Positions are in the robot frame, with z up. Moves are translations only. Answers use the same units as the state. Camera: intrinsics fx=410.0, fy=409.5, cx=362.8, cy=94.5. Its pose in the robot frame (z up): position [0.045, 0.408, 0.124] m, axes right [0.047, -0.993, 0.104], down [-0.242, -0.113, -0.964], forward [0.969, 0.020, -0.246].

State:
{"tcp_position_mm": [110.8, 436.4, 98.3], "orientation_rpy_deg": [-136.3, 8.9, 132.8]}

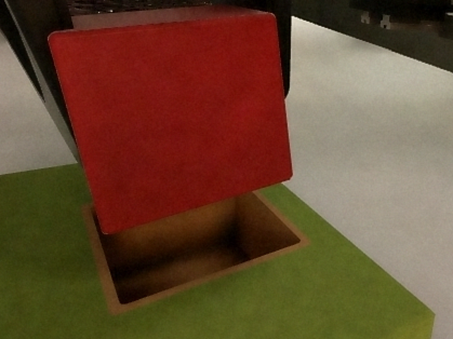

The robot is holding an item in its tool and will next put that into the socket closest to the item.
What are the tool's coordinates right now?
[110.8, 436.4, 98.3]

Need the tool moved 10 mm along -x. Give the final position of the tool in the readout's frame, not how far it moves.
[100.8, 436.4, 98.3]
